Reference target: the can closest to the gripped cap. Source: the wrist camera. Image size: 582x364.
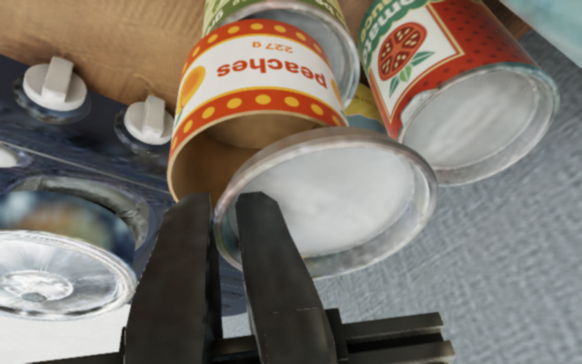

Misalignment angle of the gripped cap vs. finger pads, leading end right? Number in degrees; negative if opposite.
-2
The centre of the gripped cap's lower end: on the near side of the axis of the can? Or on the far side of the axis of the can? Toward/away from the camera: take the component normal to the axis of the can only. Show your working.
Leading end at [320, 201], can at [265, 183]
Gap along the axis ≈ 15.3 mm
Pushed straight in, it lands at [314, 164]
Its miss has a component of 12.2 px to the near side
Scale that way ≈ 1.96 px/mm
Offset = 12.2 / 1.96 = 6.2 mm
So: Near side
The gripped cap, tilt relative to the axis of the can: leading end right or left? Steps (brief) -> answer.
Leading end at [320, 201]
10 mm back along its center line: [328, 227]
If it were straight, that would be at [325, 227]
The difference has a component of 2.2 px right
At about 3.42 px/mm, that's 2.2 / 3.42 = 0.6 mm
Its back end leans asin(0.6 / 10) = 3° that way, so its leading end points left
So: Left
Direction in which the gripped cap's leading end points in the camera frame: [-0.16, -0.74, 0.66]
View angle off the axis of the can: 49 deg
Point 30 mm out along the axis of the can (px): [271, 260]
